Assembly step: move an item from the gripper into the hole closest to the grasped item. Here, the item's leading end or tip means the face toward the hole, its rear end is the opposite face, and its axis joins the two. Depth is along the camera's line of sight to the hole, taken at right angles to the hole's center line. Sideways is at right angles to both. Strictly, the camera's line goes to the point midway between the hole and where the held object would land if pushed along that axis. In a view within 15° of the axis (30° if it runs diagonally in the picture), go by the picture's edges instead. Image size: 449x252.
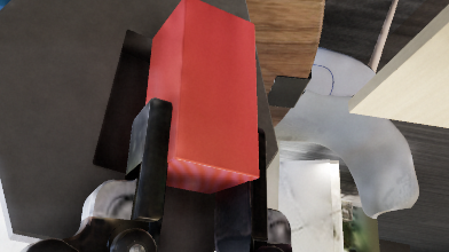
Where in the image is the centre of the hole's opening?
(147, 103)

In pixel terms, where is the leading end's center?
(179, 113)

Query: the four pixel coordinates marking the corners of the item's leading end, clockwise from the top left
(152, 38), (213, 60), (210, 194), (136, 180)

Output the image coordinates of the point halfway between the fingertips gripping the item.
(197, 123)

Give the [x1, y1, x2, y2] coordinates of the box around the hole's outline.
[91, 28, 191, 186]

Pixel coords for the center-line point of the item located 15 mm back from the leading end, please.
(199, 97)

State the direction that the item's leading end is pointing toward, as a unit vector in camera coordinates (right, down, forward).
[-0.45, 0.33, 0.83]

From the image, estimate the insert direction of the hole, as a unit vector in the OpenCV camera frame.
[-0.43, 0.32, 0.85]

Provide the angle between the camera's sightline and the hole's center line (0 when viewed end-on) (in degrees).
32

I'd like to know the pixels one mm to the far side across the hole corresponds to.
2.1

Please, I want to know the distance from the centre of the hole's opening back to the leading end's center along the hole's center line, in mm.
9.3

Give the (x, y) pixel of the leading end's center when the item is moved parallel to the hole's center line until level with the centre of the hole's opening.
(169, 121)

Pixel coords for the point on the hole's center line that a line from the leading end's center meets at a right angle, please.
(156, 94)

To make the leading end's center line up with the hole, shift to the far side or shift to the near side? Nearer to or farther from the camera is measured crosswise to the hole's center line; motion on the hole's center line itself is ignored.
near side

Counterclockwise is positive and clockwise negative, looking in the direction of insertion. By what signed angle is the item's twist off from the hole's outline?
+5°

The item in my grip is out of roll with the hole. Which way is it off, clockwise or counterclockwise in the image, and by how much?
Counterclockwise, by 5°.

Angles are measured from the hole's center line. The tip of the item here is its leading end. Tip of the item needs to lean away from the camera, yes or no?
Yes

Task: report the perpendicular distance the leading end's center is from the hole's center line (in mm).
11.6
